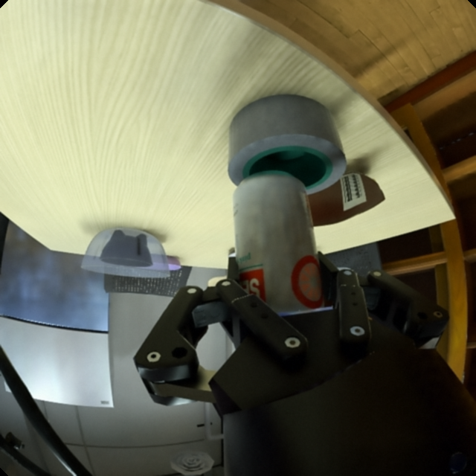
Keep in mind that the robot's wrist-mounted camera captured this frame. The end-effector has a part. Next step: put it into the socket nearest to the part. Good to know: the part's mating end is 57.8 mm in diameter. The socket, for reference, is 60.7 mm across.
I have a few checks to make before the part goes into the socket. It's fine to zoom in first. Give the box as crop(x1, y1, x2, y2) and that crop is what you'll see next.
crop(150, 120, 390, 360)
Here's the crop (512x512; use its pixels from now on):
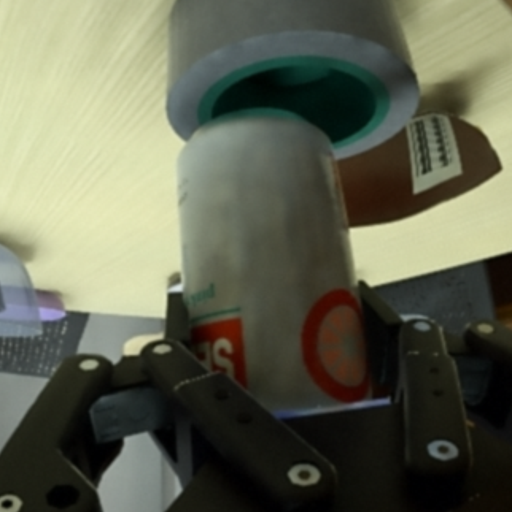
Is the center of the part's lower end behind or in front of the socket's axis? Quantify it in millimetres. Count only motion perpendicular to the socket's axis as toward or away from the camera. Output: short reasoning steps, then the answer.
Leading end at [251, 141], socket at [294, 114]
Gap along the axis ≈ 7.8 mm
Pushed straight in, it lands at [250, 123]
Its miss has a component of 6.0 px away from the viewer
Scale that way ≈ 1.35 px/mm
Offset = 6.0 / 1.35 = 4.4 mm
=> 4.4 mm behind
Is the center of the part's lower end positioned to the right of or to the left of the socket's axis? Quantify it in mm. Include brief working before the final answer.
Leading end at [251, 141], socket at [294, 114]
Gap along the axis ≈ 7.8 mm
Pushed straight in, it lands at [250, 123]
Its miss has a component of 44.9 px to the left
Scale that way ≈ 2.7 px/mm
Offset = 44.9 / 2.7 = 16.6 mm
=> 16.6 mm left
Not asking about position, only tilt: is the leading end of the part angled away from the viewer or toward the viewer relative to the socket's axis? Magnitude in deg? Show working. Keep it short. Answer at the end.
If it were straight, the part would be seen about 62° from end-on
It's seen about 61° from end-on
Its back end leans 62 - 61 = 1° toward the viewer, so its leading end points away from the viewer
=> 1° away
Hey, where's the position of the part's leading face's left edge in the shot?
[188, 150]
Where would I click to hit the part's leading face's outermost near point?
[245, 107]
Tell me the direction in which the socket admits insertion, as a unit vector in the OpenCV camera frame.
[0.00, -0.97, 0.26]
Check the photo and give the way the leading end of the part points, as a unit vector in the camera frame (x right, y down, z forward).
[-0.06, -0.95, 0.30]
